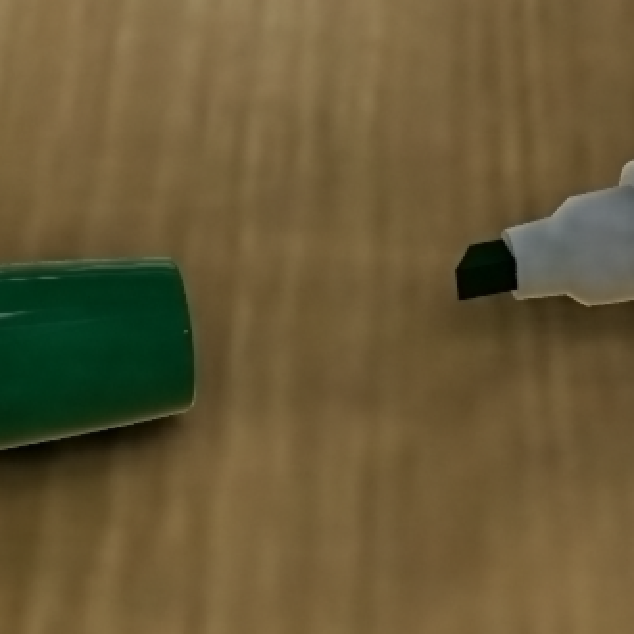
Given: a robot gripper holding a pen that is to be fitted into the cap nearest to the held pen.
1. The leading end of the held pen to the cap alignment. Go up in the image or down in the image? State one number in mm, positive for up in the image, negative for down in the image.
-2.1

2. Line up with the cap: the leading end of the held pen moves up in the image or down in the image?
Down

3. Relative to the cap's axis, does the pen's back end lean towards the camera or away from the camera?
Towards

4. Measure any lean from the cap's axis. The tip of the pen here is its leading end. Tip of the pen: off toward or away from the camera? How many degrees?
Away, 4°

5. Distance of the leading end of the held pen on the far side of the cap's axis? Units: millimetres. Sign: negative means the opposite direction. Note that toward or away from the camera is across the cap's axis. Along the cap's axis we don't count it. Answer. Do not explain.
-1.6

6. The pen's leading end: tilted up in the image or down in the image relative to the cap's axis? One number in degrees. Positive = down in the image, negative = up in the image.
+3

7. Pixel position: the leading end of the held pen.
(453, 279)

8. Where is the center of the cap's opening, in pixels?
(181, 334)

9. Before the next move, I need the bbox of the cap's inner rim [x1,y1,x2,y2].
[169, 267, 194, 400]

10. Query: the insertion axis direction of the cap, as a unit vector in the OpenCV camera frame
[-0.99, 0.12, -0.05]

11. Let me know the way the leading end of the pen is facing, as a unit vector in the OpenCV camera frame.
[-0.98, 0.18, 0.03]

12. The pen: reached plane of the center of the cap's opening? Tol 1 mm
No

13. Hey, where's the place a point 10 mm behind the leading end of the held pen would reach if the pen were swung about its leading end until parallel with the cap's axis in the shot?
(551, 267)

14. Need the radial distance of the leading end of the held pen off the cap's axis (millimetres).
2.6
